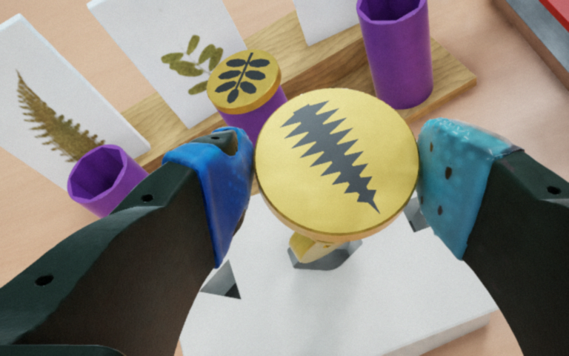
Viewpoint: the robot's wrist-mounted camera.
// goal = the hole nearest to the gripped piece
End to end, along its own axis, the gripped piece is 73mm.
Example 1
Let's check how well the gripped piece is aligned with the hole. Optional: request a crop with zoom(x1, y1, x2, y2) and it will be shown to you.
zoom(200, 100, 400, 300)
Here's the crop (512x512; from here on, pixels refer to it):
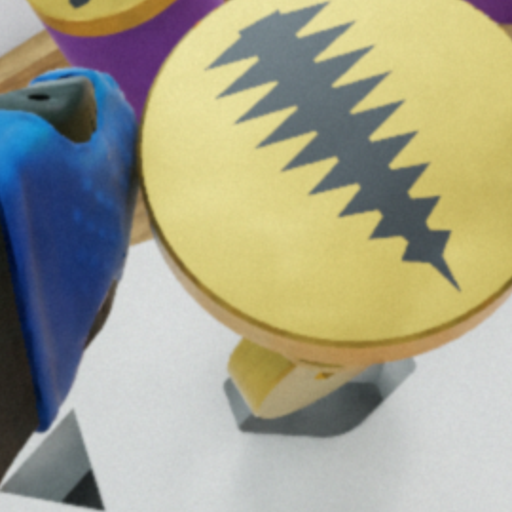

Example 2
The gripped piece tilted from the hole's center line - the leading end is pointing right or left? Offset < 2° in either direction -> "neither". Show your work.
Leading end at (321,368)
50 mm back along its center line: (336,237)
If it were straight, that would be at (344,236)
The difference has a component of 7.4 px left
At about 9.01 px/mm, that's 7.4 / 9.01 = 0.8 mm
Its back end leans asin(0.8 / 50) = 1° that way, so its leading end points right
So: neither

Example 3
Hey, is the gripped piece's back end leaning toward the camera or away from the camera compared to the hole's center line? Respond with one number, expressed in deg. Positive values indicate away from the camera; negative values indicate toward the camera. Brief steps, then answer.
If it were straight, the gripped piece would be seen about 17° from end-on
It's seen about 17° from end-on
Its back end leans 17 - 17 = 0°
So: 0

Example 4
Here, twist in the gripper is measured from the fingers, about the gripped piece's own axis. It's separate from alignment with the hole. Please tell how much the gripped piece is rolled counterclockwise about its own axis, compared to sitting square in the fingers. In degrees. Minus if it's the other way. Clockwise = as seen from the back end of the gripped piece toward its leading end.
+31
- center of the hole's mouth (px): (319,375)
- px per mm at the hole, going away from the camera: 6.3
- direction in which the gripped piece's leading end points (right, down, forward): [0.05, 0.42, 0.91]
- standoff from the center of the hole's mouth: 4.1 mm
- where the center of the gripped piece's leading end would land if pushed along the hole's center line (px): (320,375)
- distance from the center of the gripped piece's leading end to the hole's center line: 0.0 mm
